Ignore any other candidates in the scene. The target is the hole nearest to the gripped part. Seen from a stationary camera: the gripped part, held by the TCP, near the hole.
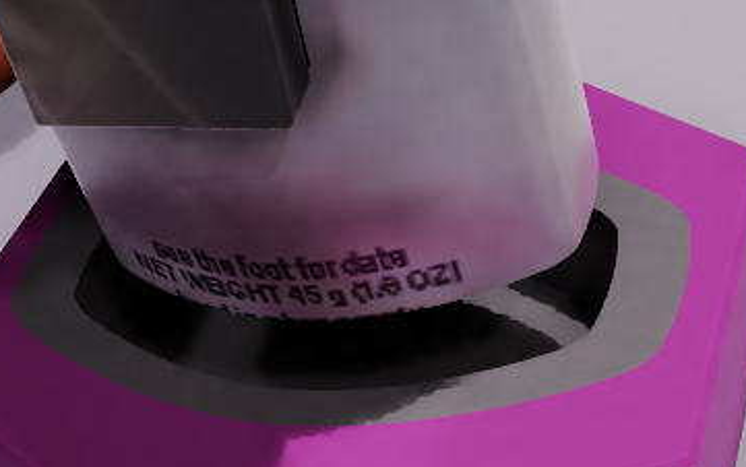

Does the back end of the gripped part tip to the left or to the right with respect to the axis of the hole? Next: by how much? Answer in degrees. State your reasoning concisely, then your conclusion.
Bottom at [348, 204]
10 mm back along its center line: [318, 124]
If it were straight, that would be at [331, 115]
The difference has a component of 13.9 px to the left
At about 11.16 px/mm, that's 13.9 / 11.16 = 1.2 mm
Its back end leans asin(1.2 / 10) = 7° that way, so its bottom points to the right
So: left, 7°
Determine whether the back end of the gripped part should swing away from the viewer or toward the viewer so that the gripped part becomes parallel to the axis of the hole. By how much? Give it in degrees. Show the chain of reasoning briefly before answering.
If it were straight, the gripped part would be seen about 54° from end-on
It's seen about 49° from end-on
Its back end leans 54 - 49 = 5° toward the viewer, so its bottom points away from the viewer
So: away, 5°
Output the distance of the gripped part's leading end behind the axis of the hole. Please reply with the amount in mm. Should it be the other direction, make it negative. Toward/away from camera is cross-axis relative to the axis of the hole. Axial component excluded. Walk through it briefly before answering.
Bottom at [348, 204], hole at [338, 261]
Gap along the axis ≈ 6.6 mm
Pushed straight in, it lands at [359, 258]
Its miss has a component of 1.7 px toward the viewer
Scale that way ≈ 6.38 px/mm
Offset = 1.7 / 6.38 = 0.3 mm
So: -0.3
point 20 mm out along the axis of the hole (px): [303, 86]
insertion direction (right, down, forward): [0.19, 0.77, 0.61]
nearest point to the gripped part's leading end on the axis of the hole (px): [327, 206]
